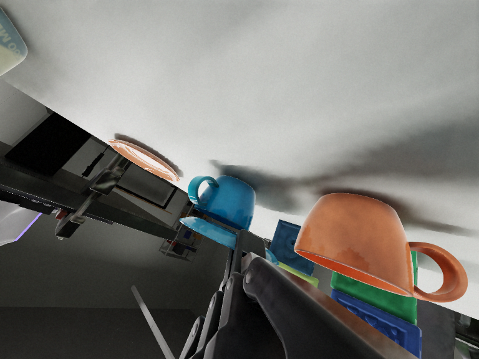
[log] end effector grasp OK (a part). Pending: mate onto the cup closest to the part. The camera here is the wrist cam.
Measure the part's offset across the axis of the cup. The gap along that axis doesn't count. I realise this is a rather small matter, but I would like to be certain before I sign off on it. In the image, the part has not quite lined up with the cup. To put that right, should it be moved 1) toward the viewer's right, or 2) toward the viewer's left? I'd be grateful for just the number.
2
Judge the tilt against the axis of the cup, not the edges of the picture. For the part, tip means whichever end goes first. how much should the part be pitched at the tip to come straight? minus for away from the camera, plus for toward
-4°
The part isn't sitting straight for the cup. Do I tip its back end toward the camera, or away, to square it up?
Toward
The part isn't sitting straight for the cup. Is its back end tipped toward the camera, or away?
Away
